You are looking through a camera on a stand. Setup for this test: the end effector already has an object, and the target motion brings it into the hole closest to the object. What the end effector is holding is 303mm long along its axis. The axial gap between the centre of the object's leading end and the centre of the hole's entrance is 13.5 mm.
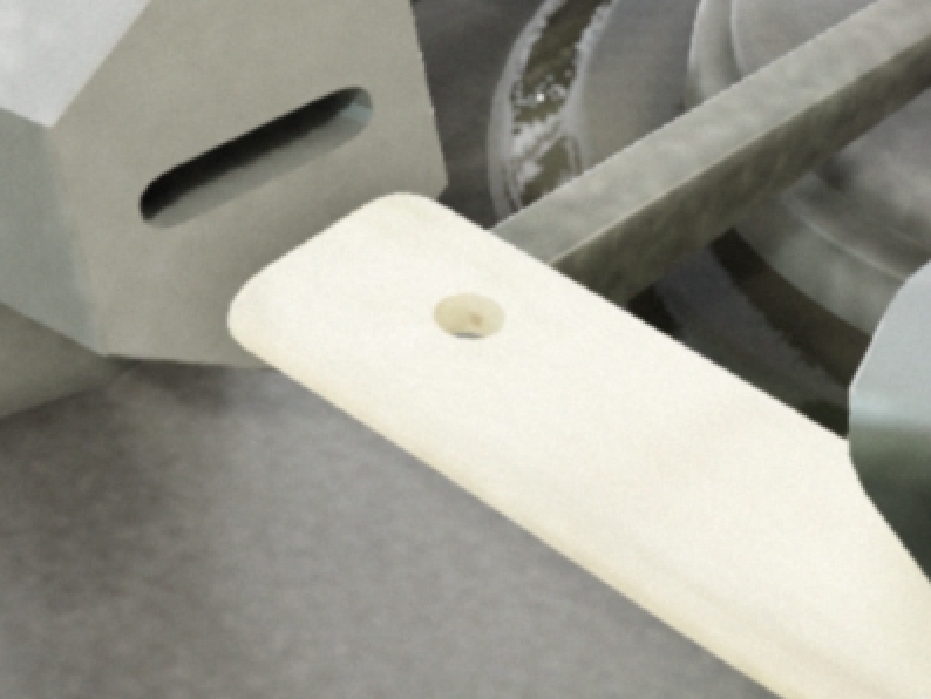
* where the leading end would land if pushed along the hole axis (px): [232, 221]
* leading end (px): [313, 256]
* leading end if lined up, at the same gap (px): [340, 189]
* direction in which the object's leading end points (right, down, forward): [-0.73, -0.40, 0.55]
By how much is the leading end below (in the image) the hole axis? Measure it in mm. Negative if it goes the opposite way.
+6.7
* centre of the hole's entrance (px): [258, 156]
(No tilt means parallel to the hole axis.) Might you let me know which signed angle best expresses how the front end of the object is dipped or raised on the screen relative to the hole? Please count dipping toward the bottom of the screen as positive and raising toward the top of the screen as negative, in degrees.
-7°
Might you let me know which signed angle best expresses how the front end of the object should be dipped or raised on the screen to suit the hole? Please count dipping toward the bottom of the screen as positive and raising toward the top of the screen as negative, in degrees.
+7°
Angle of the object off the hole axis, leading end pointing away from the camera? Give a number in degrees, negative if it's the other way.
-20
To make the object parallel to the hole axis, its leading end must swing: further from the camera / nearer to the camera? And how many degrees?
further, 20 degrees
